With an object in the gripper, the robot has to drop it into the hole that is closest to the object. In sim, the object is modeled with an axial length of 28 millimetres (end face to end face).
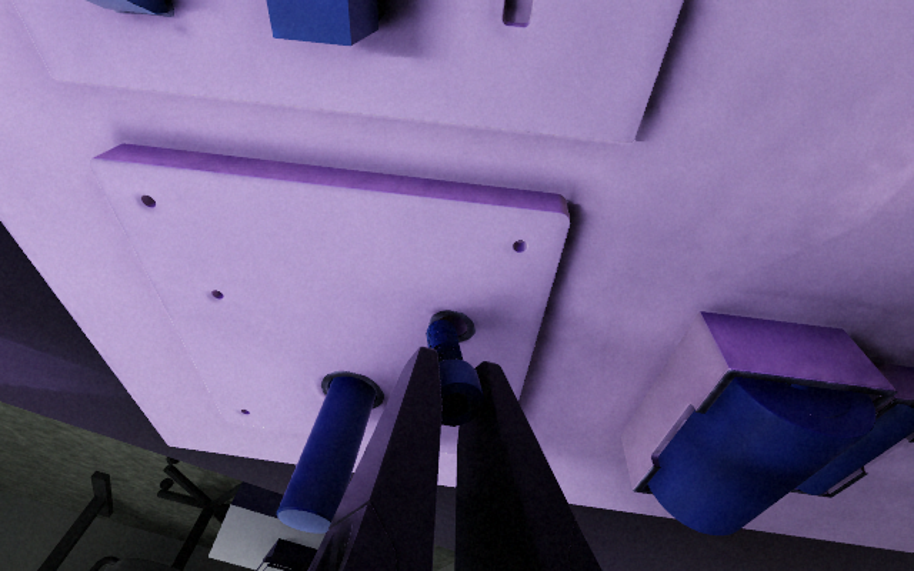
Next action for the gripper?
Tilt the object's back end 13° left and 14° away from the camera, pivoting on its leading end. Move the object 2.8 mm right and 1.3 mm away from the camera. Then push it straight in.
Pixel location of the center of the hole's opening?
[451, 327]
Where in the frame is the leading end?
[440, 330]
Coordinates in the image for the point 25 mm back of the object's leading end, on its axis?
[453, 394]
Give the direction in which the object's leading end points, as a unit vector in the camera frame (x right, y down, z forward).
[-0.15, -0.46, 0.88]
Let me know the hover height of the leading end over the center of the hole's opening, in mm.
3.3 mm
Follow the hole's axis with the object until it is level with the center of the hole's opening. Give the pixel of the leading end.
[442, 322]
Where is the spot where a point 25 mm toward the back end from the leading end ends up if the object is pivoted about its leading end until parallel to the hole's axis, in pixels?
[425, 410]
